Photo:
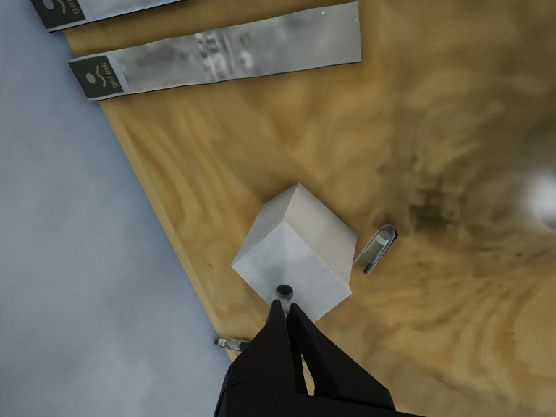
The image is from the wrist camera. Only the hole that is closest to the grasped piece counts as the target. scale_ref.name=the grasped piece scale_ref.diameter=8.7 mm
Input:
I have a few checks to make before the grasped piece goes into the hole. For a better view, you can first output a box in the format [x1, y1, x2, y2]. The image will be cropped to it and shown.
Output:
[240, 230, 340, 330]
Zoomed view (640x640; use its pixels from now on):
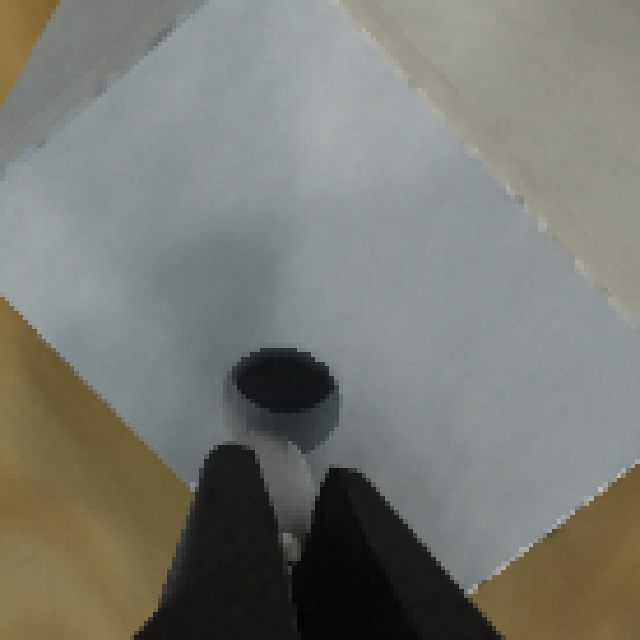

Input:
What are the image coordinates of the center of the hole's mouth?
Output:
(280, 403)

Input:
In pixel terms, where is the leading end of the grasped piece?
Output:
(258, 480)

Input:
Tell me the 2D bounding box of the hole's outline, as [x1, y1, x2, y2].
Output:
[220, 346, 340, 458]

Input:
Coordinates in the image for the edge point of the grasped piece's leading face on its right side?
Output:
(308, 483)

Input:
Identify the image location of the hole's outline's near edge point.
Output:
(286, 347)

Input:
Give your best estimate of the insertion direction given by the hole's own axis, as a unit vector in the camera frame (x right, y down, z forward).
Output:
[0.06, -0.20, 0.98]

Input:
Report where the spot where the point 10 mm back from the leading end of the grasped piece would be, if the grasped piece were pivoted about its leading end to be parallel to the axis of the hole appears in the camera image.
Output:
(251, 540)

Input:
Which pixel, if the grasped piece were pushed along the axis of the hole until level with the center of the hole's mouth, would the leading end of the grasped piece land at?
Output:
(261, 451)

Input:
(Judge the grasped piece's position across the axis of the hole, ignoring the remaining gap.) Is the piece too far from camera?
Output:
Yes

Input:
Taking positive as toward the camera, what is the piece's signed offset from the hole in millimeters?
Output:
-4.8 mm

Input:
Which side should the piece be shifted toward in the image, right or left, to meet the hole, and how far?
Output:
Right, 1.2 mm

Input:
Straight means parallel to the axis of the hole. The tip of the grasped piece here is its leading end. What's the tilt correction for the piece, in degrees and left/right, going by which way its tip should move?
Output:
11° right

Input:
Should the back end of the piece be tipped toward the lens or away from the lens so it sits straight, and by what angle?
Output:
Away from the lens, 8°

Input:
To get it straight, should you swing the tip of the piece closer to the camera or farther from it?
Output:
closer
